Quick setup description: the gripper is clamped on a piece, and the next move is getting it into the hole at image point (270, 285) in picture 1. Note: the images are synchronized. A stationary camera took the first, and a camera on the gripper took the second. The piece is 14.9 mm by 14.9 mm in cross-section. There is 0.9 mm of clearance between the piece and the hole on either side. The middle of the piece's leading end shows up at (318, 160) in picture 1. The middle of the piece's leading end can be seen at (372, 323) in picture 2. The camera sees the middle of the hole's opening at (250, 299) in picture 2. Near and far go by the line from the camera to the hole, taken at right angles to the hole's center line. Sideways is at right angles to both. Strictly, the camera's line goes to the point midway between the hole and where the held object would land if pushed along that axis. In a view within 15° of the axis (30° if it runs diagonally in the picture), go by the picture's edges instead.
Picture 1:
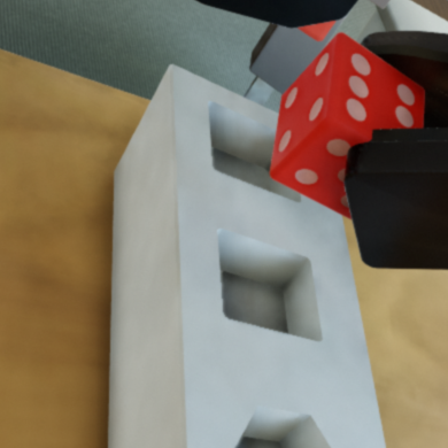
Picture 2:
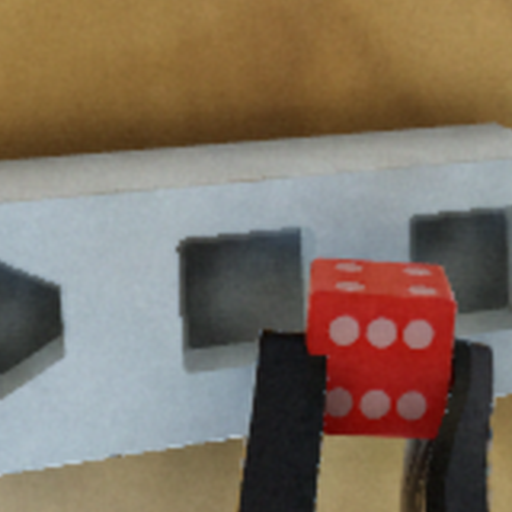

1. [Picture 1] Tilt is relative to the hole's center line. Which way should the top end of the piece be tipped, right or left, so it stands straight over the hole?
It should be tipped left.
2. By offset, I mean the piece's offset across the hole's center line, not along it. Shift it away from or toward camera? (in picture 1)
Toward
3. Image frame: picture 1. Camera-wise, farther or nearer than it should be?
Farther
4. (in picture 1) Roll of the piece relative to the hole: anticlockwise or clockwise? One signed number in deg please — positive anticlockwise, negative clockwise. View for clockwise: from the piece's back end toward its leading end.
-7
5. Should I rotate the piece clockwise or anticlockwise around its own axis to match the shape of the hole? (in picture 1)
Anticlockwise
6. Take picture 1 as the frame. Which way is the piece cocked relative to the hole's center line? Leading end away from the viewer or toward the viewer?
Away
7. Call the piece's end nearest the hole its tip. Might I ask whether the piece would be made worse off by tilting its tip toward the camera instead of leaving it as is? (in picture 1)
No
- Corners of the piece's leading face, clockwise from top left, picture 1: (279, 94), (362, 144), (355, 224), (266, 179)
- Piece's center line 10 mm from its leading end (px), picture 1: (359, 122)
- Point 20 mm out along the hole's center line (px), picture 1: (345, 200)
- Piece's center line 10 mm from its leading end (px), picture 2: (376, 352)
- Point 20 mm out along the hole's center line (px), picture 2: (282, 349)
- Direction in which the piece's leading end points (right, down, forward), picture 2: [-0.13, -0.12, 0.98]
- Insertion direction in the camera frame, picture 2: [-0.35, -0.11, 0.93]
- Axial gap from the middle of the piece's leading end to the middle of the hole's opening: 16 mm
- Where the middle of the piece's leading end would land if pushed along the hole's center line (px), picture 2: (338, 286)
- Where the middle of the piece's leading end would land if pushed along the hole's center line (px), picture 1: (262, 230)
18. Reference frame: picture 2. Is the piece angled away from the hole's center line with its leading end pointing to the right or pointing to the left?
Right
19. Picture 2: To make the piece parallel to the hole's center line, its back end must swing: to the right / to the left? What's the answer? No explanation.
Right
